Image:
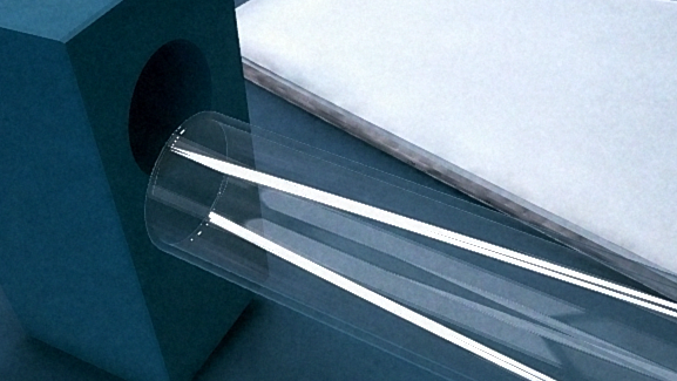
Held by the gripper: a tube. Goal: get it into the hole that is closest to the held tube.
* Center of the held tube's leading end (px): x=189, y=181
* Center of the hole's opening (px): x=173, y=110
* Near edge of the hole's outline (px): x=132, y=96
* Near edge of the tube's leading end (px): x=149, y=174
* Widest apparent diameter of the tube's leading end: 148 px
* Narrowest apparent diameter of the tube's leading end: 73 px
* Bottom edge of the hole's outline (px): x=155, y=178
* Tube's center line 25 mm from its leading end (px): x=358, y=250
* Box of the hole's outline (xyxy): [128, 38, 211, 178]
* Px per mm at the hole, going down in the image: 7.0
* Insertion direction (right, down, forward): [-0.86, -0.30, 0.42]
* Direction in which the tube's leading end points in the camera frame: [-0.85, -0.37, 0.37]
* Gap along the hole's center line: 9.8 mm
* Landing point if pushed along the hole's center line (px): x=131, y=163

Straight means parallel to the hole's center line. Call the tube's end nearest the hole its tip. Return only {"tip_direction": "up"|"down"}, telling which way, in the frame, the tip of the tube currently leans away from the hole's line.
{"tip_direction": "up"}

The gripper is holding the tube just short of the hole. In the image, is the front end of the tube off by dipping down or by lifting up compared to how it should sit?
up

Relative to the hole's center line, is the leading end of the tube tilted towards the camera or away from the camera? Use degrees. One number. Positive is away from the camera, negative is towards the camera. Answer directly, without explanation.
-2.0

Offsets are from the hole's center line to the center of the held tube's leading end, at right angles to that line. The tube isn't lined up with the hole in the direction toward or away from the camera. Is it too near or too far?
Too near

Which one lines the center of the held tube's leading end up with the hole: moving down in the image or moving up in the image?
Up

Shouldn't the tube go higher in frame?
Yes
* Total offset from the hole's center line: 11.0 mm
